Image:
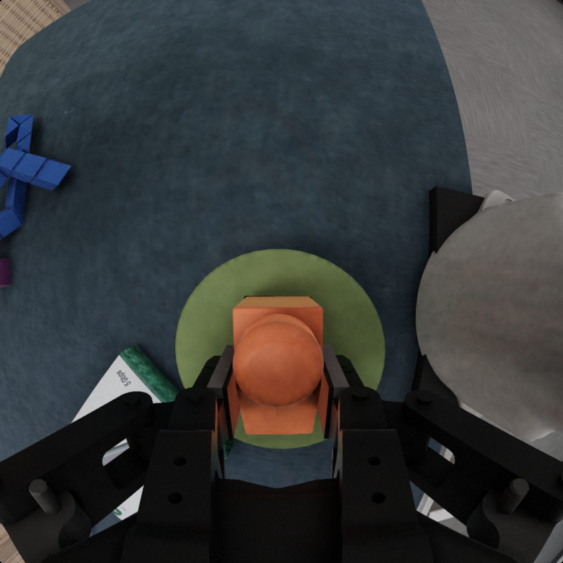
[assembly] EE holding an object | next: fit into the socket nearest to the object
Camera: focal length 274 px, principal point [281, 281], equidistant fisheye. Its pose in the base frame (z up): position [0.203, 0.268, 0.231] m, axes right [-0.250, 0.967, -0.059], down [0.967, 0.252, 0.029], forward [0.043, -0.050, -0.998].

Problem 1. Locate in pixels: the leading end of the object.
[278, 360]
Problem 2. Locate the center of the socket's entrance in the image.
[277, 360]
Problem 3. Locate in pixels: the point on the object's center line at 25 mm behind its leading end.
[278, 380]
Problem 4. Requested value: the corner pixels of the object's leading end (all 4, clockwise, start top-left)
[245, 296], [310, 295], [309, 415], [250, 415]
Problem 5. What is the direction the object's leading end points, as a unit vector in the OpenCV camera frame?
[0.00, -0.05, 1.00]
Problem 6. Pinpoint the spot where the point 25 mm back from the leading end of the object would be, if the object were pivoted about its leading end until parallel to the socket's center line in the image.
[274, 379]
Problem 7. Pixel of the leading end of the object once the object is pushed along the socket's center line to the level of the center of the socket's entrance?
[279, 358]
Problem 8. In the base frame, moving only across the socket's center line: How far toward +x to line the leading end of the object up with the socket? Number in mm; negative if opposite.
1.6
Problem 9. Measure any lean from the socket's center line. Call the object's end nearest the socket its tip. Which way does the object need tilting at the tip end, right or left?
Right
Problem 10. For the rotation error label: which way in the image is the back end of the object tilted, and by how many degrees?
Right, 3°
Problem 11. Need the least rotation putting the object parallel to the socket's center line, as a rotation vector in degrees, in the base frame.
[3, 0, 0]
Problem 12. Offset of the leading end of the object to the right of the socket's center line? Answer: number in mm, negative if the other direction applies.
0.7
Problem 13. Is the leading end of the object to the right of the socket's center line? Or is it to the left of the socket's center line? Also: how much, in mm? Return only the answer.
0.7 mm right
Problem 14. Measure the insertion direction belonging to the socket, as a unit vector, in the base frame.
[0.00, 0.00, -1.00]
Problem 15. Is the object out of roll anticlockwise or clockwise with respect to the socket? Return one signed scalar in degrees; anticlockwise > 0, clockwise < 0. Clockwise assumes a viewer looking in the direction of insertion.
1
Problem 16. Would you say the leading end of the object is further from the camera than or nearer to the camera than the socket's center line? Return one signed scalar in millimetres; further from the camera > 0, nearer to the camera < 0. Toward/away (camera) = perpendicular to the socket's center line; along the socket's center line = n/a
-1.6
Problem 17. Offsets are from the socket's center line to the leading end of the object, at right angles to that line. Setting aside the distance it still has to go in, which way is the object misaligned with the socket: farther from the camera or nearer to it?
Nearer
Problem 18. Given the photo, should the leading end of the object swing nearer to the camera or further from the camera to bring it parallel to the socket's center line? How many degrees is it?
0 deg
